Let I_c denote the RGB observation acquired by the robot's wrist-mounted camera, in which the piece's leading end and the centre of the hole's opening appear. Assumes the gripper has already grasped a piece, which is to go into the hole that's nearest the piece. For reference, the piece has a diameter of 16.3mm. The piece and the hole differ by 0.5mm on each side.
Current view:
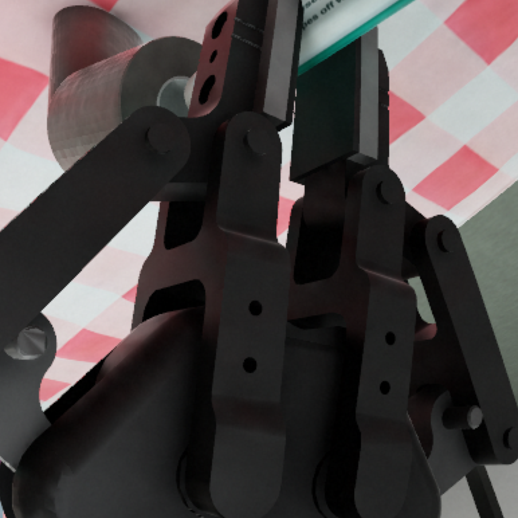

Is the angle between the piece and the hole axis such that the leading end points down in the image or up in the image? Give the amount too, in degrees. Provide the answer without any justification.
12° down
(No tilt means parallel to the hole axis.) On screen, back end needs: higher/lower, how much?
Lower, 12°
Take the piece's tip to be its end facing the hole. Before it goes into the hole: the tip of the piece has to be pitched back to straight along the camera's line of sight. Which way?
Toward the lens
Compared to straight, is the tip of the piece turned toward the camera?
No
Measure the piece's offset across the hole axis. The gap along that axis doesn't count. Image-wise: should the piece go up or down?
Down
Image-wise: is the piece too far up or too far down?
Too far up
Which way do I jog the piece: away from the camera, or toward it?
toward
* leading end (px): (206, 99)
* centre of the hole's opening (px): (184, 108)
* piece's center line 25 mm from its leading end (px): (255, 65)
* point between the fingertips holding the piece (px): (301, 36)
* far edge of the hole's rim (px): (207, 103)
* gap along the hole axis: 6 mm
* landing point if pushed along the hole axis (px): (193, 103)
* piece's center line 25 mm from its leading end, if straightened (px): (267, 84)
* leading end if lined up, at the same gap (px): (197, 105)
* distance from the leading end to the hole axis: 4 mm
